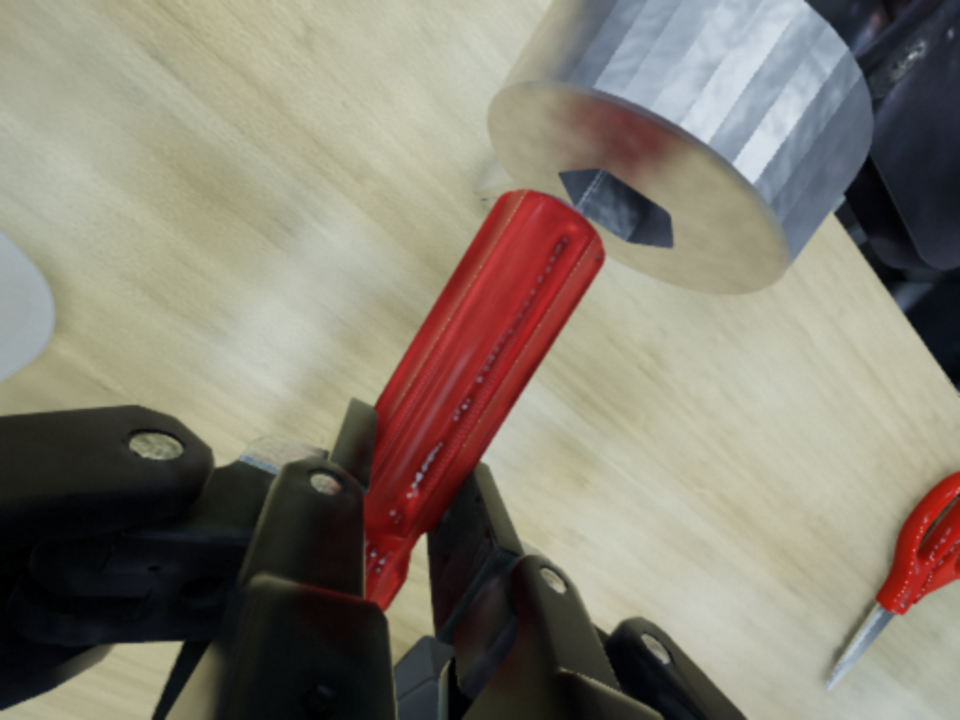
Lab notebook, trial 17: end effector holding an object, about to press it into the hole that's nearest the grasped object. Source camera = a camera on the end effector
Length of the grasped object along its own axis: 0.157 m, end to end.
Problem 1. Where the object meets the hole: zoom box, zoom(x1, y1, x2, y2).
zoom(310, 130, 860, 680)
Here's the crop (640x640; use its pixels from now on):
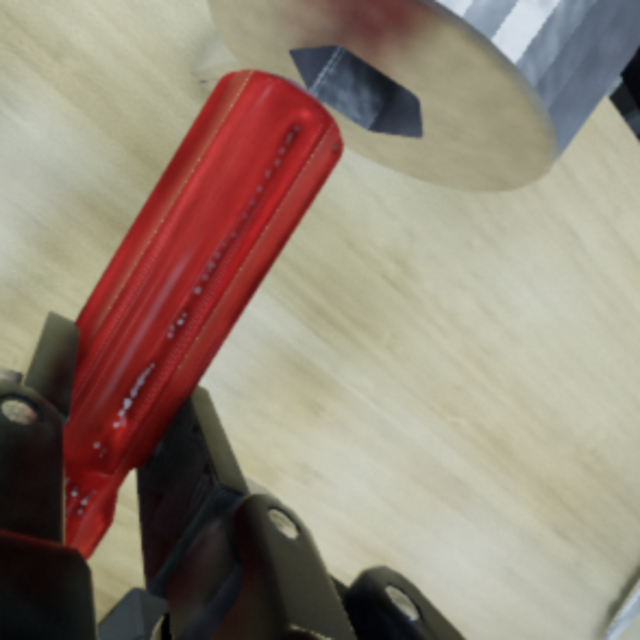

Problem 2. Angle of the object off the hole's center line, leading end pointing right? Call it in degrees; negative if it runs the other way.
-1

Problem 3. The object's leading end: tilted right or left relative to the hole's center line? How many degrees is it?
left, 1°

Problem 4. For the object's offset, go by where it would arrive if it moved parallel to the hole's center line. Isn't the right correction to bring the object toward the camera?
Yes

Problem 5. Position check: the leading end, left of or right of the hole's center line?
left

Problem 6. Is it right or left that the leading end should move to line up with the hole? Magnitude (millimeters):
right, 10.0 mm

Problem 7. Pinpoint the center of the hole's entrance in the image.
x=355, y=94

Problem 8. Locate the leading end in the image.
x=296, y=91

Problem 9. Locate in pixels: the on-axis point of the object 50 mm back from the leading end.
x=165, y=304

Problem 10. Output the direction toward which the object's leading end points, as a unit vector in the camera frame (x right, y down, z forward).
[0.52, -0.85, -0.08]

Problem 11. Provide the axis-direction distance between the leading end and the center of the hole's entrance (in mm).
4.8 mm

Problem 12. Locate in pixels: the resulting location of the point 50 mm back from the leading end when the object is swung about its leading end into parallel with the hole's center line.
x=160, y=301

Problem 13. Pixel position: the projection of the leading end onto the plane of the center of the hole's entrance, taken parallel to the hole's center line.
x=310, y=69
